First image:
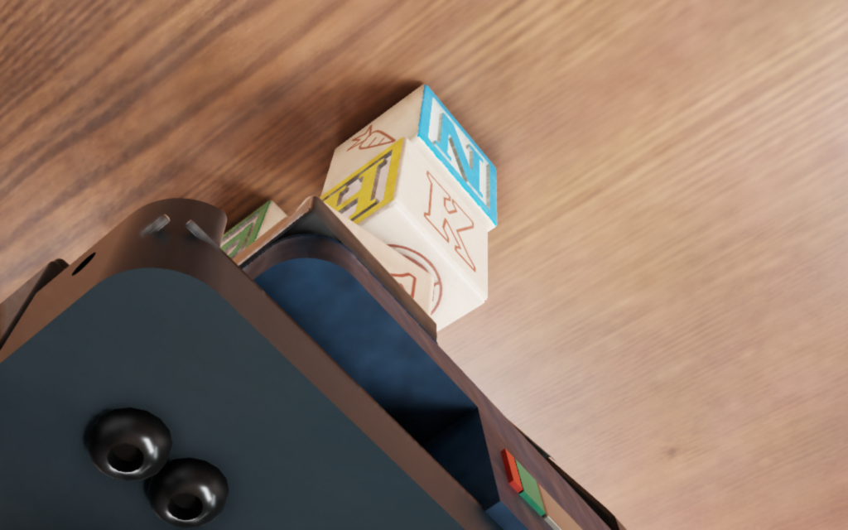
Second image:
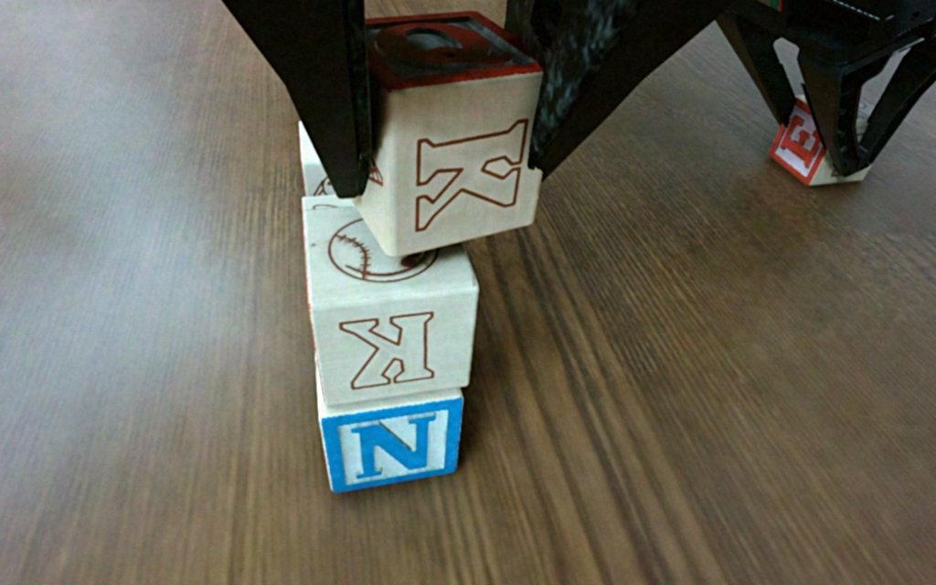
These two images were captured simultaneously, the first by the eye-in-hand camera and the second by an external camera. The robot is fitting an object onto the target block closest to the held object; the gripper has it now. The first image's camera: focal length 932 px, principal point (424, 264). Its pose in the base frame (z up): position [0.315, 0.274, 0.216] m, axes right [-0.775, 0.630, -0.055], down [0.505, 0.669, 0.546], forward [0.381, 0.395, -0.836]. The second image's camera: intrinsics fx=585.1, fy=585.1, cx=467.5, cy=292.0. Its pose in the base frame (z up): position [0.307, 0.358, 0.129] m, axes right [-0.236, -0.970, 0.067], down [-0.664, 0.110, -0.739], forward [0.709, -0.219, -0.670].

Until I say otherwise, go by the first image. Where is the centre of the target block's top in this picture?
(386, 288)

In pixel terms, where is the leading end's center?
(332, 285)

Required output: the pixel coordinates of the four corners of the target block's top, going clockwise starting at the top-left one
(283, 275), (394, 198), (489, 302), (380, 368)

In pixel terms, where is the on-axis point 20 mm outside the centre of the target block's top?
(377, 349)

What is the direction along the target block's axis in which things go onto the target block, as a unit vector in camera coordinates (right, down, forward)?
[0.06, -0.55, 0.84]

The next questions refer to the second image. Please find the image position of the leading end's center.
(432, 199)

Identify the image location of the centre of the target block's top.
(385, 243)

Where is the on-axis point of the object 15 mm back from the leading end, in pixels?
(435, 127)

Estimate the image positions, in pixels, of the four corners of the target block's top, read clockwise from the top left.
(300, 206), (446, 195), (481, 285), (306, 305)

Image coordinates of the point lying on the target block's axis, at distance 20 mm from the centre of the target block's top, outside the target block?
(382, 149)

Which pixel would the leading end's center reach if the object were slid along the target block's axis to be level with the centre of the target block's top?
(431, 224)

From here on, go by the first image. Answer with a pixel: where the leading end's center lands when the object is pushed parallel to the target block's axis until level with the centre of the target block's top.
(335, 268)

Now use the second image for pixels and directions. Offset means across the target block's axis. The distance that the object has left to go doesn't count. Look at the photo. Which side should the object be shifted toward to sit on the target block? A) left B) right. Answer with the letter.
A

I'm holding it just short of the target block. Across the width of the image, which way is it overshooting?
To the right.

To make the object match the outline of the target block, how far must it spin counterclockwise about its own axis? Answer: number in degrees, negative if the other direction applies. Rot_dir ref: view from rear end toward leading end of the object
-13

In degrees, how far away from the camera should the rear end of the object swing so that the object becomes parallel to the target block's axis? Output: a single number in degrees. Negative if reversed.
-1

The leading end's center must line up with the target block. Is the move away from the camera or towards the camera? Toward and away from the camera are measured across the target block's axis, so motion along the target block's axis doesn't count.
Towards

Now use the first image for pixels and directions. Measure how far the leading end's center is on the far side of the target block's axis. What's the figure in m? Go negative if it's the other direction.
-0.0024

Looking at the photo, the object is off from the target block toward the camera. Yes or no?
Yes

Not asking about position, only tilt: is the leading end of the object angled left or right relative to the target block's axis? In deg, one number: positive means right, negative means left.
1

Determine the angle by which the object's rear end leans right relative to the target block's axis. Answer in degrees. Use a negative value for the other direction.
-1
